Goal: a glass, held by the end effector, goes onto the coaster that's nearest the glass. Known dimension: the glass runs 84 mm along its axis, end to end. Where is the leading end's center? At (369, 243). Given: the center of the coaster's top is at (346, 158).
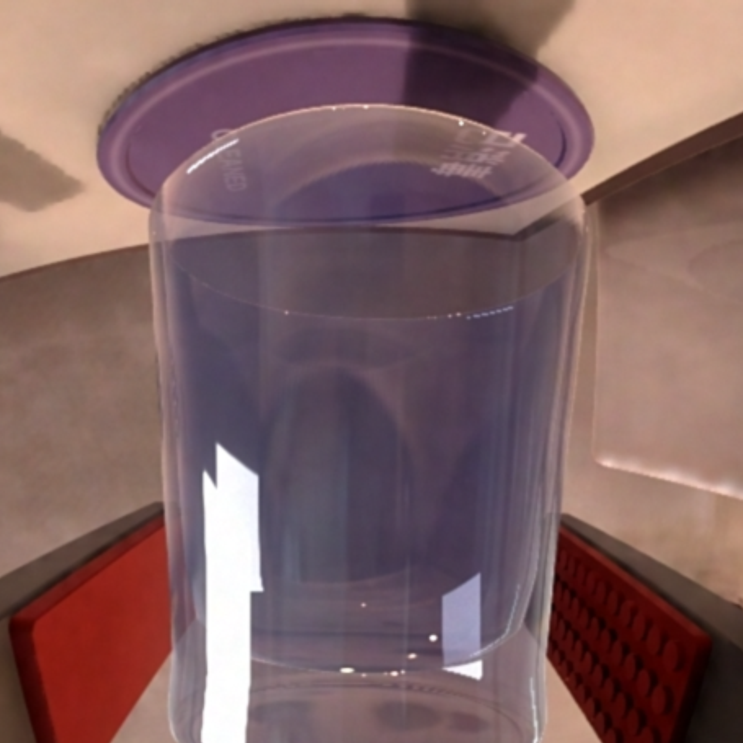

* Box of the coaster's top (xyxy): [99, 22, 591, 224]
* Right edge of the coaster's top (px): (581, 170)
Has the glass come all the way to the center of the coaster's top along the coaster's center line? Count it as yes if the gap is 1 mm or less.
No
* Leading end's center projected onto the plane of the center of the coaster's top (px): (365, 149)
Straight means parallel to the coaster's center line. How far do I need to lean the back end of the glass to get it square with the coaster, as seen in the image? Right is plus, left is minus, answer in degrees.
3.8°
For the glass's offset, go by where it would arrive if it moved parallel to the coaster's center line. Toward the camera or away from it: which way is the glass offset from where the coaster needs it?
Toward
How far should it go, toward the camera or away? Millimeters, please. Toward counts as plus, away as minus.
-4.0 mm
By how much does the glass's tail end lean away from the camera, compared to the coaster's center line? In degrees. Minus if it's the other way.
-14.3
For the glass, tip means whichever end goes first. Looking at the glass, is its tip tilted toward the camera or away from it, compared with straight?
away
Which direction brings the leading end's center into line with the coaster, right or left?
Left
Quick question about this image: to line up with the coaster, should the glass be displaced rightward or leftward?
It should be displaced leftward.
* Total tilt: 14.8°
